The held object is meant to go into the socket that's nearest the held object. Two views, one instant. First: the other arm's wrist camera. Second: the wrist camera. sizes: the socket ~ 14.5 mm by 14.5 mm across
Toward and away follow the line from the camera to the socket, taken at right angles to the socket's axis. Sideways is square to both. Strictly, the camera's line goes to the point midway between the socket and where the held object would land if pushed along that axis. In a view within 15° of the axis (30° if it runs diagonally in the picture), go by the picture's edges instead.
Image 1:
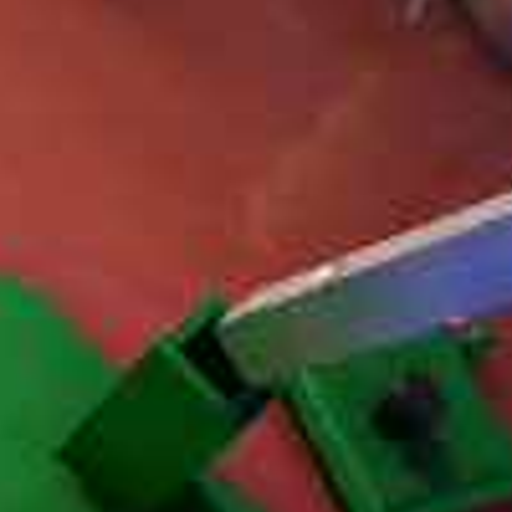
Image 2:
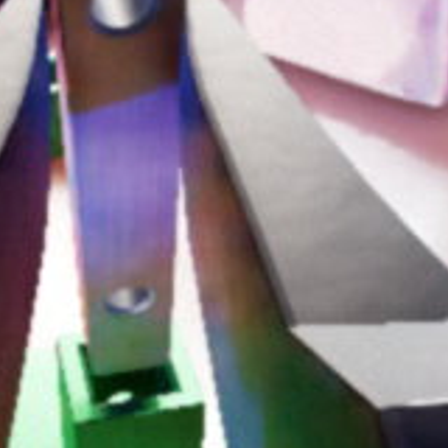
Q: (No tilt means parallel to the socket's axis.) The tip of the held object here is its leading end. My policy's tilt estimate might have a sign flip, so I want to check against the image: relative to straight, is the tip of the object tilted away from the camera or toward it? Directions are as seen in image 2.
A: The tip is tilted away from the camera.

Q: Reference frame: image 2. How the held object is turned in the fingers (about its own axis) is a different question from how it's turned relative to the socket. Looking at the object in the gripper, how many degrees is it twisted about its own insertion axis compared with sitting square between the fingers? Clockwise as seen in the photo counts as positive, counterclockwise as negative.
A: -10°

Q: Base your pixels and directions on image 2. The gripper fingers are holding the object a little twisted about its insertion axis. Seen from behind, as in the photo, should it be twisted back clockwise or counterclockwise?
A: Clockwise
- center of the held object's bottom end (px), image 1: [244, 342]
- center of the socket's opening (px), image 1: [227, 359]
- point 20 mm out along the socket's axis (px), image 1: [282, 304]
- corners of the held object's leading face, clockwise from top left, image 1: [209, 328], [245, 298], [277, 355], [244, 386]
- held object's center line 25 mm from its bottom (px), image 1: [339, 308]
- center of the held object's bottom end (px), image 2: [124, 342]
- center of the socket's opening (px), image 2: [128, 367]
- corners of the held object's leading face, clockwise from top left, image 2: [83, 317], [153, 306], [166, 367], [94, 378]
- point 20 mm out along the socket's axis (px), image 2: [127, 287]
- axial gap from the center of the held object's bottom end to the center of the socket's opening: 7 mm
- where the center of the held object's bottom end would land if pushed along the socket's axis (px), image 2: [124, 368]
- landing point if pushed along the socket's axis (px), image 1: [226, 361]
